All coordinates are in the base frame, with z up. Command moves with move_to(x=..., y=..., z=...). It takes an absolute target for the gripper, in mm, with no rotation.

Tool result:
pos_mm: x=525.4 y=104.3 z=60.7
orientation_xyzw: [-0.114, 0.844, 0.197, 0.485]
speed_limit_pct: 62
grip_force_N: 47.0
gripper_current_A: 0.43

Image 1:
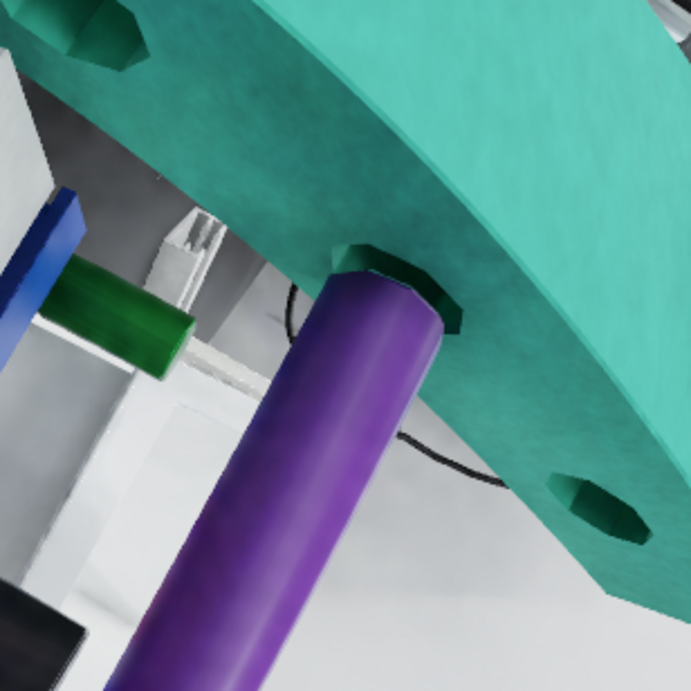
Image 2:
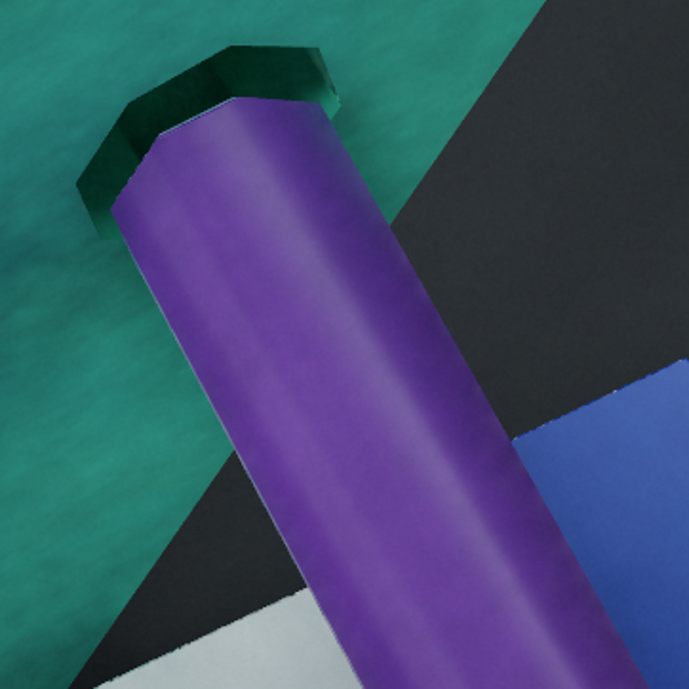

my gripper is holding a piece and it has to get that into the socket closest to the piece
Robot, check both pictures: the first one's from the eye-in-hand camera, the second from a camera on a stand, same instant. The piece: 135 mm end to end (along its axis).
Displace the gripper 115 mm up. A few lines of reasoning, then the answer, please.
Now at x=525.4 y=104.3 z=60.7
Move by x=0.0 y=0.0 z=115.0
x: 525.4 + 0.0 = 525.4
y: 104.3 + 0.0 = 104.3
z: 60.7 + 115.0 = 175.7
Answer: move_to(x=525.4, y=104.3, z=175.7)
